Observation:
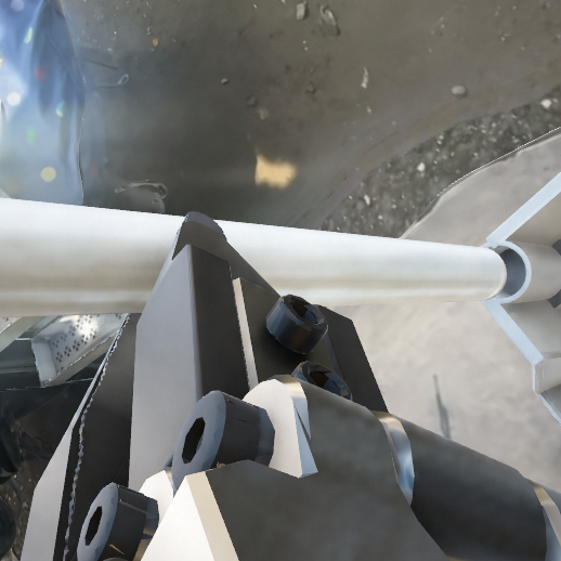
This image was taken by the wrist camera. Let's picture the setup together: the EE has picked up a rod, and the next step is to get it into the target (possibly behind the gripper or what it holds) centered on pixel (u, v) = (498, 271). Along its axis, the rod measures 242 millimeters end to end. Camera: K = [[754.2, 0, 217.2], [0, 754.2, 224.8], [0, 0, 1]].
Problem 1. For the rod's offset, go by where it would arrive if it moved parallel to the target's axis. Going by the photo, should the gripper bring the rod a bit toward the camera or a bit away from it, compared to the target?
A bit away from the camera, 2.0 mm.
